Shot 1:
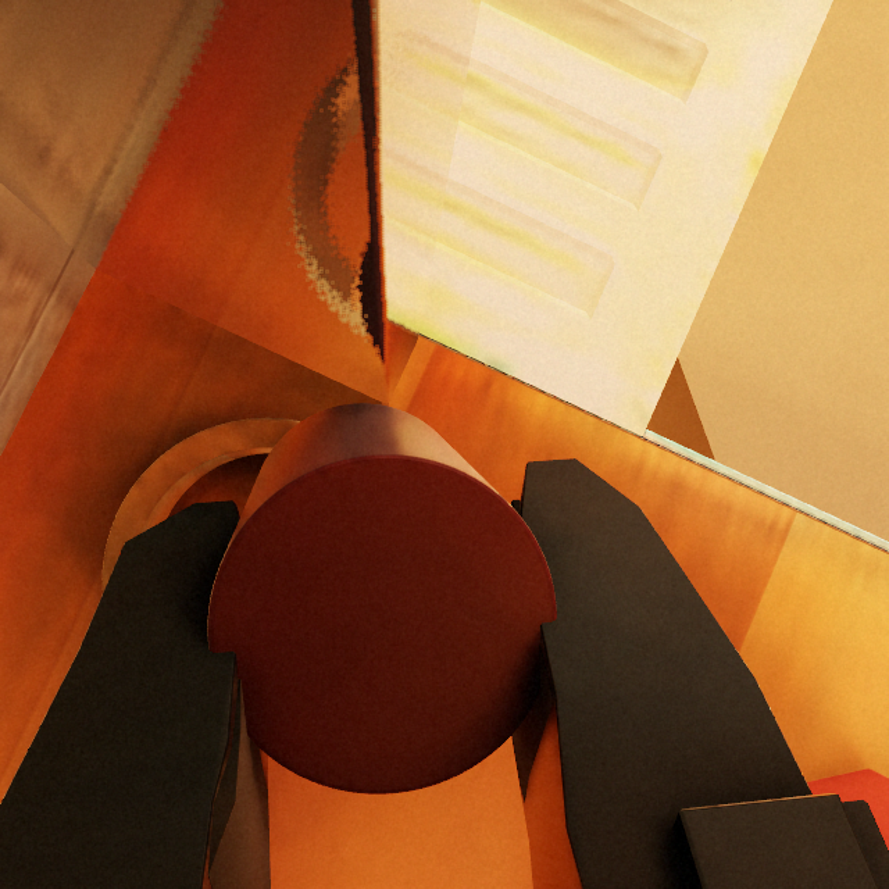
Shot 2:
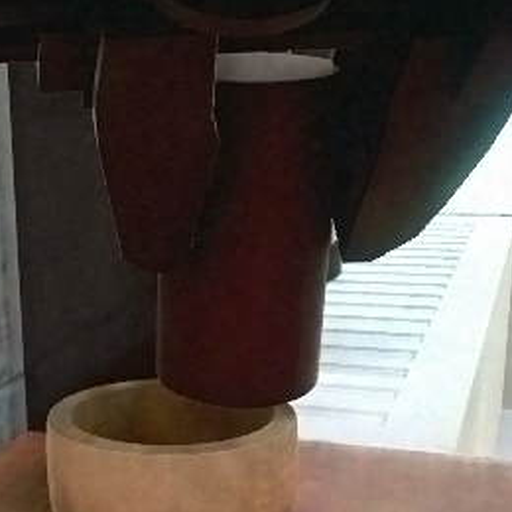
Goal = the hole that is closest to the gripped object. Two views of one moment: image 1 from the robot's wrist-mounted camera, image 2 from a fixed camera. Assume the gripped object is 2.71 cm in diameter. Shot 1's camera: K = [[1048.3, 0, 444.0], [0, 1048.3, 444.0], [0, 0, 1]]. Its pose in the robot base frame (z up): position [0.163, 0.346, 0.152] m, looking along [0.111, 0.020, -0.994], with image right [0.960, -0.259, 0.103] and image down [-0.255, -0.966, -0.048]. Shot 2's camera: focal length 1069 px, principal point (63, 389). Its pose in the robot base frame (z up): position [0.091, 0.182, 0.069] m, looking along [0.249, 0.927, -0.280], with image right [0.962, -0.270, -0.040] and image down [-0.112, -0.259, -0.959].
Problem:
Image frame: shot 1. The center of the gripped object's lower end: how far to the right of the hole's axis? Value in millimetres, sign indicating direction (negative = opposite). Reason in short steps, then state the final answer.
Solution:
Leading end at (362, 511), hole at (265, 577)
Gap along the axis ≈ 3.5 mm
Pushed straight in, it lands at (361, 510)
Its miss has a component of 96.0 px right
Scale that way ≈ 7.9 px/mm
Offset = 96.0 / 7.9 = 12.2 mm
So: 12.2

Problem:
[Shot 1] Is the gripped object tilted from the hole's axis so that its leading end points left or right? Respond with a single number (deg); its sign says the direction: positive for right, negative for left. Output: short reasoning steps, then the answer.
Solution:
Leading end at (362, 511)
50 mm back along its center line: (385, 626)
If it were straight, that would be at (378, 521)
The difference has a component of 7.9 px right
At about 12.88 px/mm, that's 7.9 / 12.88 = 0.6 mm
Its tail end leans asin(0.6 / 50) = 1° that way, so its leading end points left
So: -1

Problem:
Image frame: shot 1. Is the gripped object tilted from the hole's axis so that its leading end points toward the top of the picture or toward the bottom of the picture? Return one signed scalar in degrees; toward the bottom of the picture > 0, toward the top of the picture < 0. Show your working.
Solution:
Leading end at (362, 511)
50 mm back along its center line: (385, 626)
If it were straight, that would be at (378, 521)
The difference has a component of 105.6 px toward the bottom of the picture
At about 12.93 px/mm, that's 105.6 / 12.93 = 8.2 mm
Its tail end leans asin(8.2 / 50) = 9° that way, so its leading end points toward the top of the picture
So: -9

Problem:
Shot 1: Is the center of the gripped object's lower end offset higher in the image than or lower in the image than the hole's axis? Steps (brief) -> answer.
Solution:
Leading end at (362, 511), hole at (265, 577)
Gap along the axis ≈ 3.5 mm
Pushed straight in, it lands at (361, 510)
Its miss has a component of 65.8 px toward the top of the picture
Scale that way ≈ 7.87 px/mm
Offset = 65.8 / 7.87 = 8.4 mm
So: higher

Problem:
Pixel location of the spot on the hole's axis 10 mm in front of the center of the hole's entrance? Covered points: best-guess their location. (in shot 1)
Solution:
(259, 583)

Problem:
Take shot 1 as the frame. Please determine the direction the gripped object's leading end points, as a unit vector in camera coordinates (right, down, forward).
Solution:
[-0.11, -0.12, 0.99]

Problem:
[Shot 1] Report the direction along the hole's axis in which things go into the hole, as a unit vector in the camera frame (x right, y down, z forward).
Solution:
[-0.10, 0.05, 0.99]

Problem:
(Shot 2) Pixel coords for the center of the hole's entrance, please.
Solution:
(170, 411)

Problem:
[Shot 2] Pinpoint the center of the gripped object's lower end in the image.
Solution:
(236, 373)

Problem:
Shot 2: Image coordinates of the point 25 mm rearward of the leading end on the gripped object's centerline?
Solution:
(243, 232)

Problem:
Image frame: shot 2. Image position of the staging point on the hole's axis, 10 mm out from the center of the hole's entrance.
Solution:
(169, 352)

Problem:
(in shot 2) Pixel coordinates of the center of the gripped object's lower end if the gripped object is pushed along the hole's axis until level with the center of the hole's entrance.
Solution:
(236, 393)

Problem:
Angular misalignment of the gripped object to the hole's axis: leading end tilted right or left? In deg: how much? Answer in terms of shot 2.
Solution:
2 deg left

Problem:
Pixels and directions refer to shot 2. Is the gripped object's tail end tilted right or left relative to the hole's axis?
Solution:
right
